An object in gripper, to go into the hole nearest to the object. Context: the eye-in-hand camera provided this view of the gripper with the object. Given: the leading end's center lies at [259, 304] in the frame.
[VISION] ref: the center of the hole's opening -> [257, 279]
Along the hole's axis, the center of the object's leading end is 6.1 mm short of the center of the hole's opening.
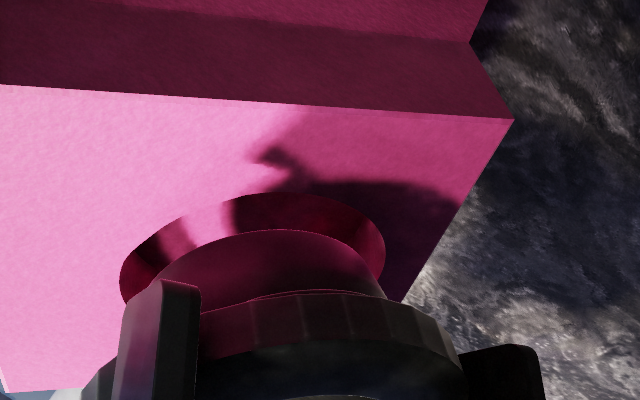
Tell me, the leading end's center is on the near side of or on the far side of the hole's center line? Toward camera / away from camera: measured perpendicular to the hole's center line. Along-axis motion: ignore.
far side
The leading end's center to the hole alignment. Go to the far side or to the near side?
near side
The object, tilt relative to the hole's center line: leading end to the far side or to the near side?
far side
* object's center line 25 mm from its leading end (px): [272, 387]
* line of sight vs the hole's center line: 57°
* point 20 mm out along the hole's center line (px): [266, 344]
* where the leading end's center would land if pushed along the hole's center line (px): [257, 285]
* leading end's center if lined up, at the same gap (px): [260, 298]
